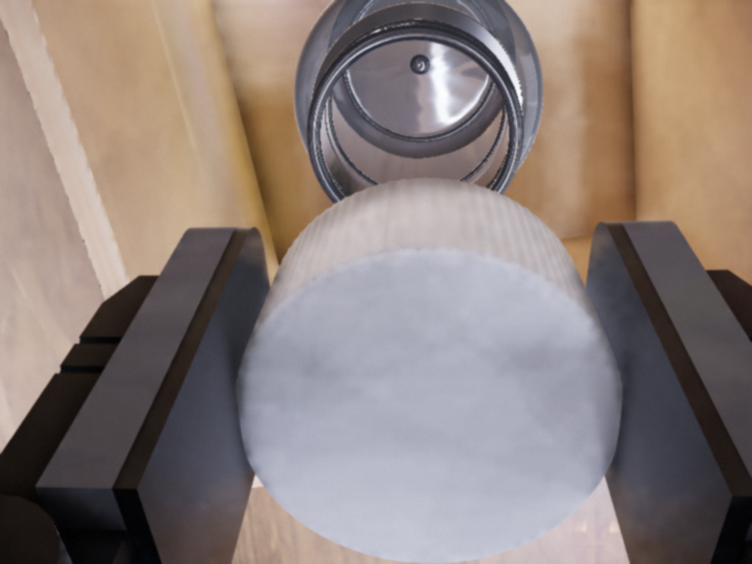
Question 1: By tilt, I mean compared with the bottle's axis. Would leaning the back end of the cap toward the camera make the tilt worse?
No
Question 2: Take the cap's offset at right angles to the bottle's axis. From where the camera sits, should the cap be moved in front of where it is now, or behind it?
in front
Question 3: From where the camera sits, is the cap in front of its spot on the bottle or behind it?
behind
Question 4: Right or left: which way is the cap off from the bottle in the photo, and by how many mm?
Right, 2.4 mm
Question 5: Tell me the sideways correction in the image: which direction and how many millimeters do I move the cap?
Left, 2.4 mm
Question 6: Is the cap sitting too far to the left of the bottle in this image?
No
